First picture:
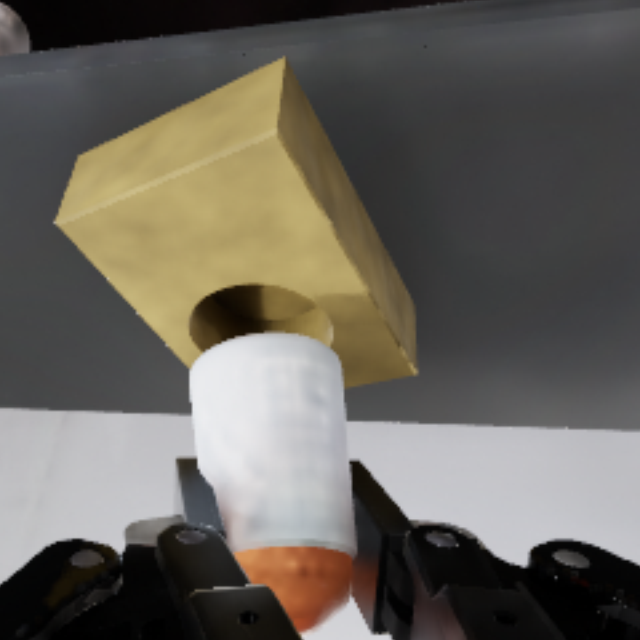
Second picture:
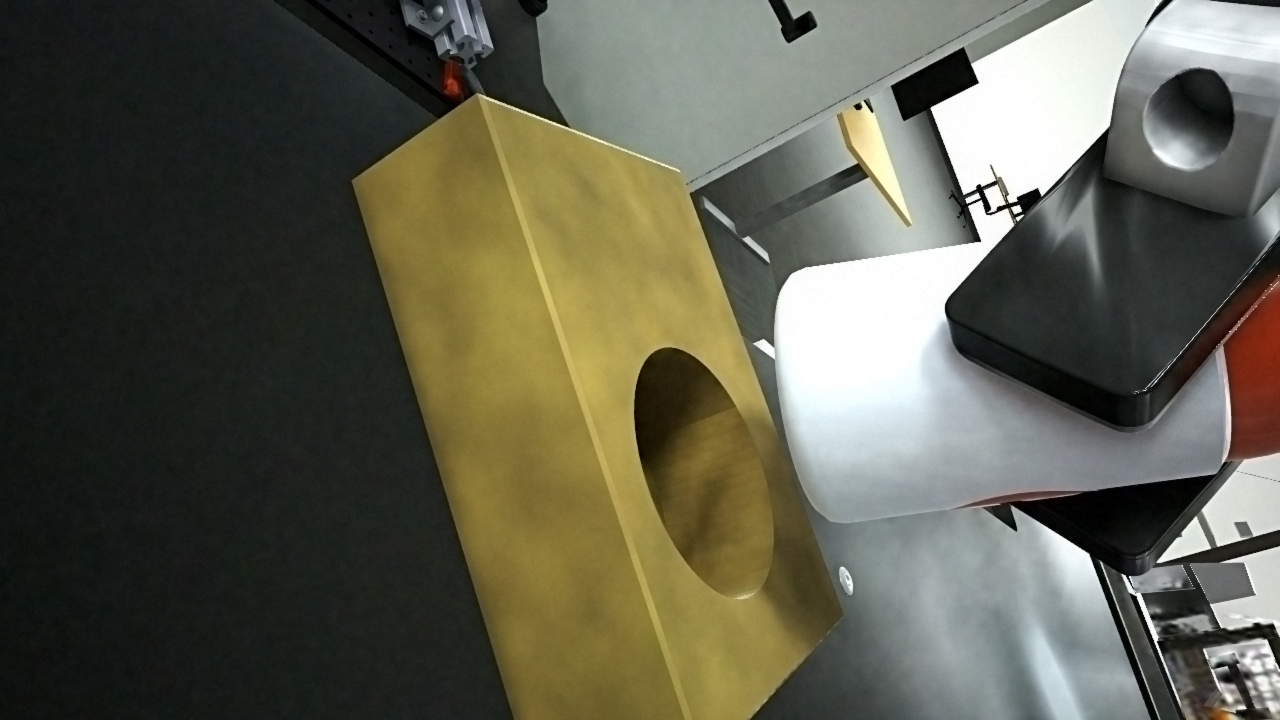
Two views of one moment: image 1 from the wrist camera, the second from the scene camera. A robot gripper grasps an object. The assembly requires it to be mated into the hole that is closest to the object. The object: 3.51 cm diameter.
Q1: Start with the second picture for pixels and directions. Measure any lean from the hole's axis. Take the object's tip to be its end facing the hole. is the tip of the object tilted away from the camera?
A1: no
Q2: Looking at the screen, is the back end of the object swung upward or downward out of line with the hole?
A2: downward
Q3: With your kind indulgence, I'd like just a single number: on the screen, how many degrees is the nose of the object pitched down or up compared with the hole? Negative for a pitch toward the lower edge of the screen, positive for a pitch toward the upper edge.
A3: +11.9°
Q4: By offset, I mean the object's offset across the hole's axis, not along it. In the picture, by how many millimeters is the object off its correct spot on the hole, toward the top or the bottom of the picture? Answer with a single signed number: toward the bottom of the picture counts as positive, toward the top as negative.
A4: -4.7 mm
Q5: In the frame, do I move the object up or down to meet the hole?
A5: down
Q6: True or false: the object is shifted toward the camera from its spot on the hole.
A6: False
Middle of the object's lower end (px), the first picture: [263, 366]
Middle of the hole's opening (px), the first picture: [258, 332]
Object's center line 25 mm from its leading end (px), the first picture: [272, 466]
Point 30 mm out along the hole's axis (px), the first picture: [247, 432]
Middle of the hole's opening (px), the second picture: [710, 467]
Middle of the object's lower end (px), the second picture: [807, 396]
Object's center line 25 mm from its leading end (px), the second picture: [1001, 369]
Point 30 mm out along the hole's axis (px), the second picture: [914, 396]
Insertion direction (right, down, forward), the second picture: [-0.81, 0.36, 0.46]
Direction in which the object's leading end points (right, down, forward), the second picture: [-0.90, 0.16, 0.41]
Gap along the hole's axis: 15.4 mm
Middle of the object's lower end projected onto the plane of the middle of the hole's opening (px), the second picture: [713, 431]
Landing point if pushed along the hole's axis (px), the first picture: [268, 316]
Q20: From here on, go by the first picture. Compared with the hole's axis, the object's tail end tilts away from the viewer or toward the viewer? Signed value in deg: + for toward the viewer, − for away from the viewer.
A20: -8.0
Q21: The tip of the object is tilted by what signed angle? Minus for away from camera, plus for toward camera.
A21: +8.0°
